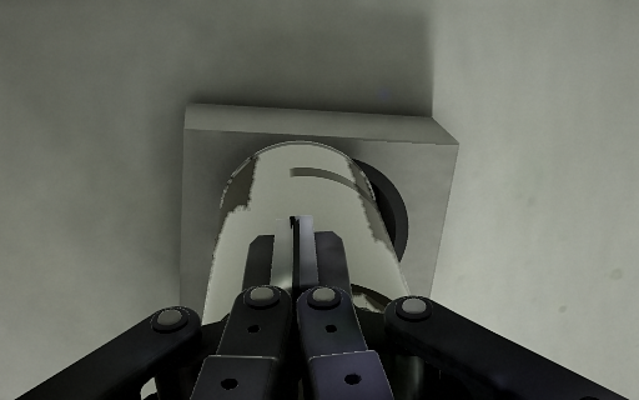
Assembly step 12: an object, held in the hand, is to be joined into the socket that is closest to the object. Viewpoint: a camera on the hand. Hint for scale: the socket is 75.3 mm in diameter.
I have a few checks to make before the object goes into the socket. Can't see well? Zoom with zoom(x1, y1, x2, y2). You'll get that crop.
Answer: zoom(90, 50, 440, 400)
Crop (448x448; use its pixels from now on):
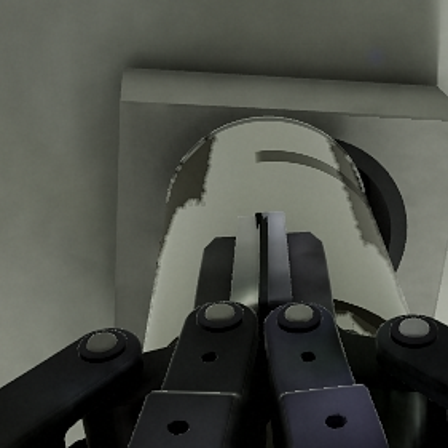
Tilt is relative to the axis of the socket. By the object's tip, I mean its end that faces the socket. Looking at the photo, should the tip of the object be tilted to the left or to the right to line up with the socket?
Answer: To the left.
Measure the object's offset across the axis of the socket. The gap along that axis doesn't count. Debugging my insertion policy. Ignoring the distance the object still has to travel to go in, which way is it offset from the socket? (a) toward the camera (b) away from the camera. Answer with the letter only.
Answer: a
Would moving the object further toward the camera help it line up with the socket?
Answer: No
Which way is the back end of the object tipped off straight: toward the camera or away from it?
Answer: The back end is tipped toward the camera.
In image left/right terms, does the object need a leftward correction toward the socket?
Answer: No
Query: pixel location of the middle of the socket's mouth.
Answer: [299, 240]
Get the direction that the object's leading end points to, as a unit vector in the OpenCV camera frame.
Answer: [-0.07, -0.39, 0.92]
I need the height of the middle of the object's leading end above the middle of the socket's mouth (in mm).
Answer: 19
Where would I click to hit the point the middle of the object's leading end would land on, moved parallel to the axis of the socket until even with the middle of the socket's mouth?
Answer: [260, 191]
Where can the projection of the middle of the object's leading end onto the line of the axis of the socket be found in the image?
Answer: [307, 262]
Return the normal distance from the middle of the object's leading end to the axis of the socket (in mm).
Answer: 27
